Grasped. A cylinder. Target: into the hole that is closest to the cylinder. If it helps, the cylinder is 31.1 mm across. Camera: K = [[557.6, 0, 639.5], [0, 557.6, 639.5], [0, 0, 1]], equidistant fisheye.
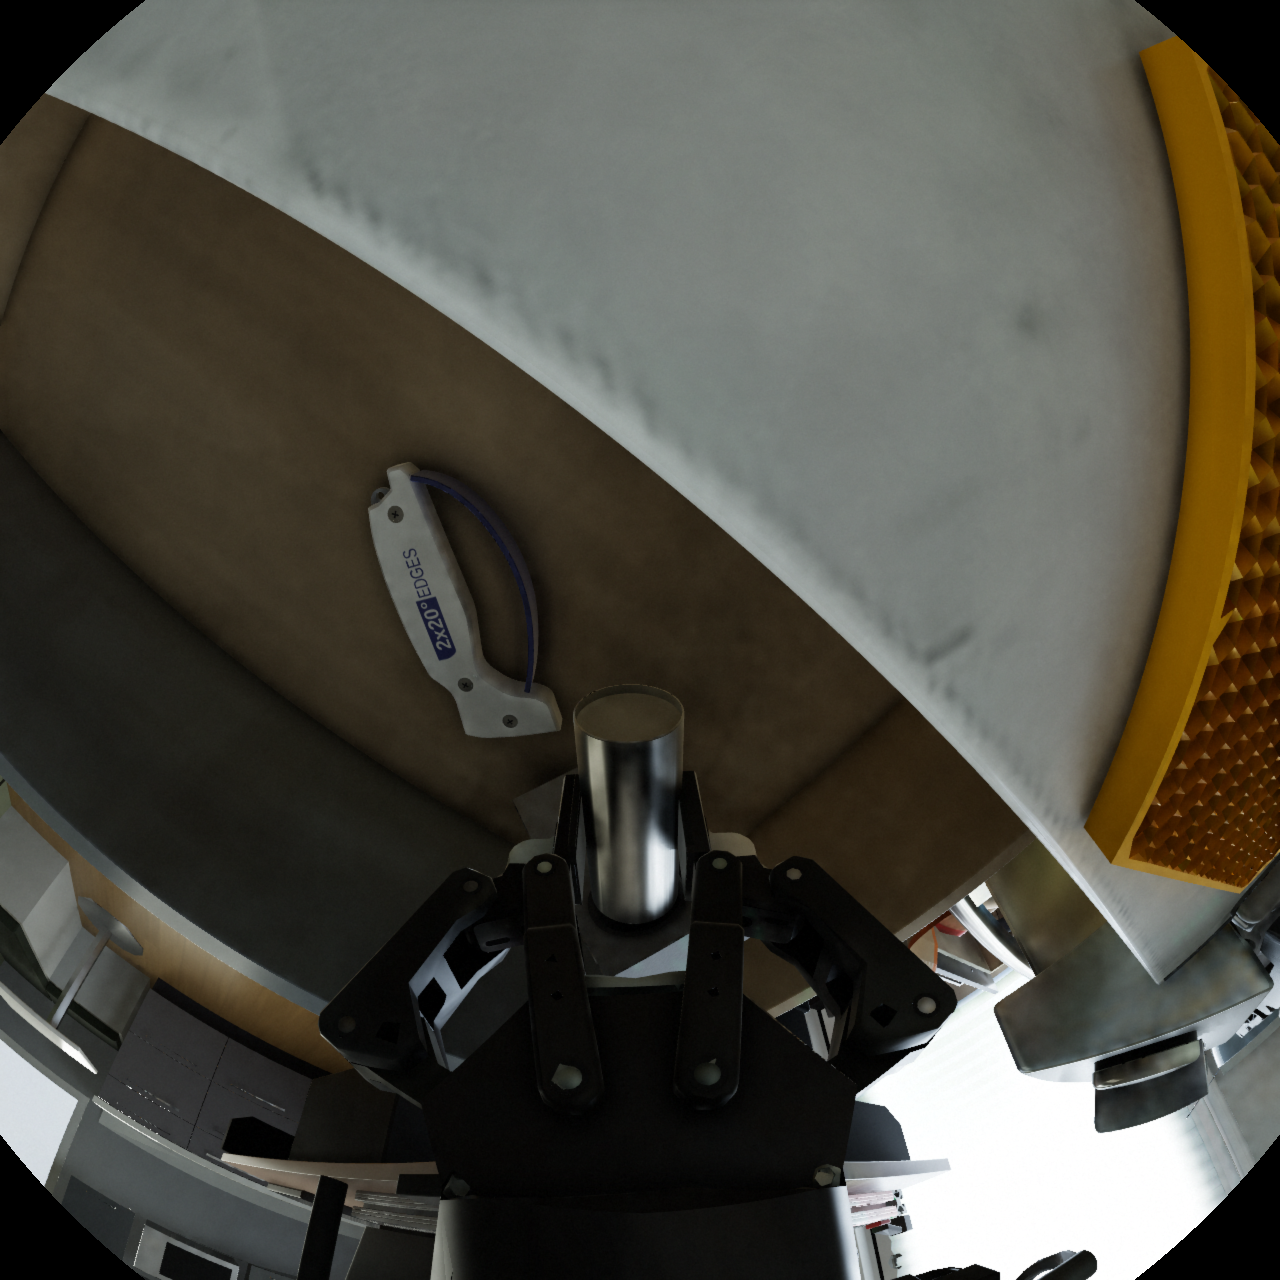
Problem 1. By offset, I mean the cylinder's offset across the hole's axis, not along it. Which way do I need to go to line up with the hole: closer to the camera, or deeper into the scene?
Deeper into the scene.
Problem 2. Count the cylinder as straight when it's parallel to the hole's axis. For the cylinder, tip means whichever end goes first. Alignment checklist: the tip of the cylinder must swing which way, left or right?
right
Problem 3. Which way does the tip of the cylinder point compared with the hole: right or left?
Left
